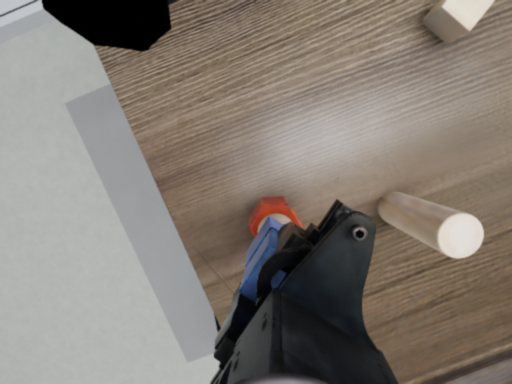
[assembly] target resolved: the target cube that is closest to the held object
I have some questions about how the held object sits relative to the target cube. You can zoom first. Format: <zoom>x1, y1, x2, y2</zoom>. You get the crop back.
<zoom>210, 190, 340, 320</zoom>
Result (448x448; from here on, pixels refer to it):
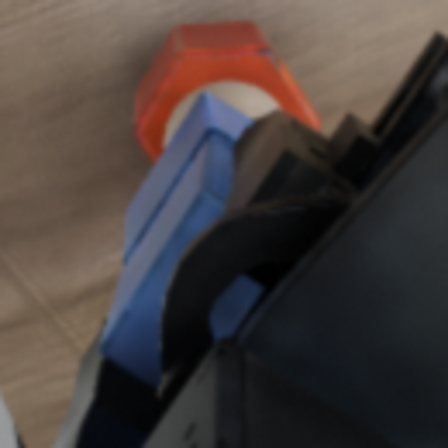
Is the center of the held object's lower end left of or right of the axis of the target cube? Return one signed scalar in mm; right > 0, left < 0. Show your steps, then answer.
Leading end at (235, 252), target cube at (234, 237)
Gap along the axis ≈ 3.1 mm
Pushed straight on, it lands at (233, 246)
Its miss has a component of 2.8 px left
Scale that way ≈ 5.85 px/mm
Offset = 2.8 / 5.85 = 0.5 mm
Answer: -0.5
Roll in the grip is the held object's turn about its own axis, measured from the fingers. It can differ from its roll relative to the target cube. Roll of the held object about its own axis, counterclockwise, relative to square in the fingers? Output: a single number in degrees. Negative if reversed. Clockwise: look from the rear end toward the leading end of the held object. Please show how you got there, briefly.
Across its leading end, its midline runs from (162, 206) to (308, 298)
Square in the fingers, that would run from (162, 206) to (308, 299)
So it's rolled about 1° counterclockwise
Answer: 1
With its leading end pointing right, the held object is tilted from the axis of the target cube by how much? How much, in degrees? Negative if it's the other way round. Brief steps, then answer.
Leading end at (235, 252)
20 mm back along its center line: (235, 299)
If it were straight, that would be at (245, 301)
The difference has a component of 10.0 px left
At about 6.68 px/mm, that's 10.0 / 6.68 = 1.5 mm
Its rear end leans asin(1.5 / 20) = 4° that way, so its leading end points right
Answer: 4
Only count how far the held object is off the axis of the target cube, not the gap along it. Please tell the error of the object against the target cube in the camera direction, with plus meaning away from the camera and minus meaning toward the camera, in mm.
+1.5 mm
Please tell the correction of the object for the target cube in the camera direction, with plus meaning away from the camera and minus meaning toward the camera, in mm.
-1.5 mm
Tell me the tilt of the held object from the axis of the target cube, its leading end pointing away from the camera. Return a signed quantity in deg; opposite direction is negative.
2
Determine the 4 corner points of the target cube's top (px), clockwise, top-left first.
(211, 122), (351, 207), (257, 348), (118, 267)
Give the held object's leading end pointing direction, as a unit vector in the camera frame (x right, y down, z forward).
[0.07, -0.12, 0.99]
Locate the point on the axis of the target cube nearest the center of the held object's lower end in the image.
(236, 243)
